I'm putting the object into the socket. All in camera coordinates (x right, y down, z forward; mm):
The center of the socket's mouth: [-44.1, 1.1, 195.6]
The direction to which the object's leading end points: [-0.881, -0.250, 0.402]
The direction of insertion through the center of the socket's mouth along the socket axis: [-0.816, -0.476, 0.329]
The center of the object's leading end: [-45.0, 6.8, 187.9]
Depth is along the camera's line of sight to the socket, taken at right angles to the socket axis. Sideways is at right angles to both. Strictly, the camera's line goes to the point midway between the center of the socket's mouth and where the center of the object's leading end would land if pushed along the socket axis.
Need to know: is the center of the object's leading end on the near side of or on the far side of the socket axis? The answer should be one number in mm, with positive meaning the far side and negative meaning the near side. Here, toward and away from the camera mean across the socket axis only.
-5.8
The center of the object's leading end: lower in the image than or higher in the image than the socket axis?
Lower
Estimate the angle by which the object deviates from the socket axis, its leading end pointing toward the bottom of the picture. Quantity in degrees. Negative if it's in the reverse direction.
12
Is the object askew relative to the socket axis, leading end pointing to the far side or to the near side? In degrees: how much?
7° to the far side
